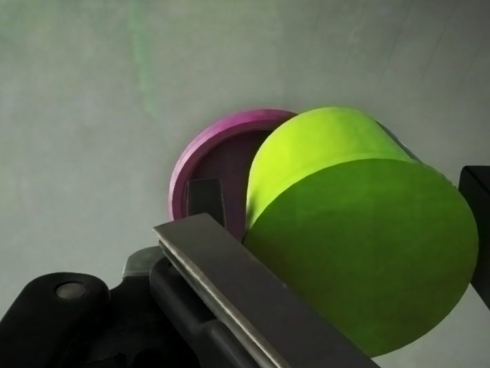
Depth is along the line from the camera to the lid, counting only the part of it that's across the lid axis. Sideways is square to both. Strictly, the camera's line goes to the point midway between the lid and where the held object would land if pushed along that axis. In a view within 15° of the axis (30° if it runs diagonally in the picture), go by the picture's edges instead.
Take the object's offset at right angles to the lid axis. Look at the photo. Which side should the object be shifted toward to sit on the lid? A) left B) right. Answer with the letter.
A

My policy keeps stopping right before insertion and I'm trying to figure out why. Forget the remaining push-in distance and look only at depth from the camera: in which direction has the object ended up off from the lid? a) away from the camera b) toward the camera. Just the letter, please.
b

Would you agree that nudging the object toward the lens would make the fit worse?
Yes

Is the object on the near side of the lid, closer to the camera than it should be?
Yes

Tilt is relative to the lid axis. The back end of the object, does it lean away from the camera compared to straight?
No
